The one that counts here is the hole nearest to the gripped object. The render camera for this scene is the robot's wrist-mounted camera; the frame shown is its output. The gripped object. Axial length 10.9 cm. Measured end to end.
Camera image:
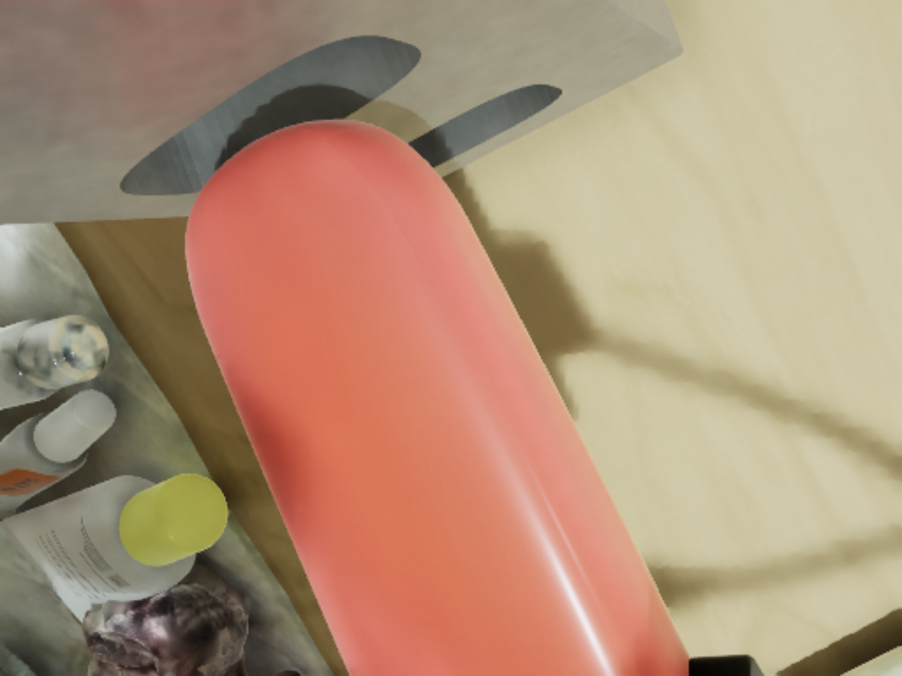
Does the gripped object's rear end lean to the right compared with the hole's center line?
Yes

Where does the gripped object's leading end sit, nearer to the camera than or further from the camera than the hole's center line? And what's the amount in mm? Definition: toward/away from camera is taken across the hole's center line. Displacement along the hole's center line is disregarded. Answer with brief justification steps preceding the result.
Leading end at [267, 142], hole at [265, 126]
Gap along the axis ≈ 3.0 mm
Pushed straight in, it lands at [258, 116]
Its miss has a component of 11.6 px nearer to the camera
Scale that way ≈ 3.07 px/mm
Offset = 11.6 / 3.07 = 3.8 mm
Answer: 3.8 mm nearer

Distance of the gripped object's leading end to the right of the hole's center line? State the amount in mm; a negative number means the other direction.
-0.4

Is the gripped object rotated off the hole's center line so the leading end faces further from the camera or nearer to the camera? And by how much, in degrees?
5° nearer

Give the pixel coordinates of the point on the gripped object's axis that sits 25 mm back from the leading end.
[361, 344]

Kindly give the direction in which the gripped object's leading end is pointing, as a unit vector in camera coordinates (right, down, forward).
[-0.41, -0.91, -0.09]

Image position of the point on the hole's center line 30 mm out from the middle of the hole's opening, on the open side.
[354, 367]

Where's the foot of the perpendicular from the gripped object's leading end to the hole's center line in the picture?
[274, 151]
